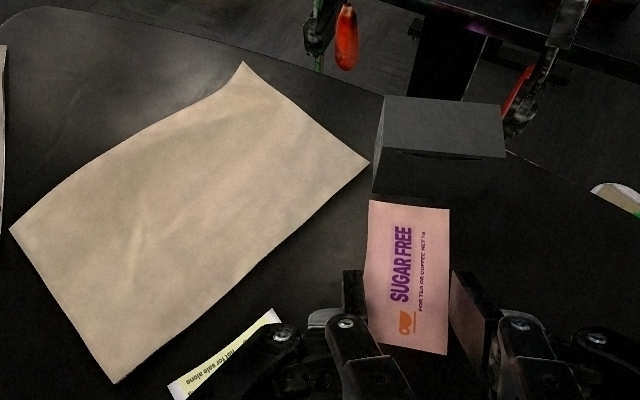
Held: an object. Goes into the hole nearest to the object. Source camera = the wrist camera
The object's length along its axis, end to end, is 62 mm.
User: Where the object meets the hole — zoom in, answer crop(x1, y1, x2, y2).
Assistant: crop(250, 60, 590, 400)
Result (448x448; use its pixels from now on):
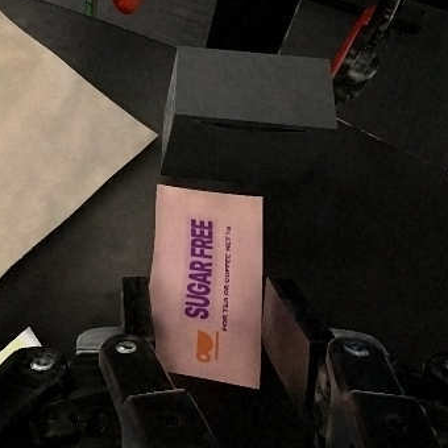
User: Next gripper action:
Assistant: Move the object 14.2 mm to the right and 1.3 mm nearer to the camera. Then slide it straight in.
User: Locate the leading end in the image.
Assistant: (209, 190)
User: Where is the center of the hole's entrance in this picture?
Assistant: (251, 128)
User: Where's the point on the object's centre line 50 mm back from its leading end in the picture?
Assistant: (202, 339)
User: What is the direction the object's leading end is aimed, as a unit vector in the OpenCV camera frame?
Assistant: [0.13, -0.88, 0.45]
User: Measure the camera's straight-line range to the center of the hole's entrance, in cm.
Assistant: 20.4 cm
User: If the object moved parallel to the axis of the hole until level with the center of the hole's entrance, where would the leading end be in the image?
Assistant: (210, 131)
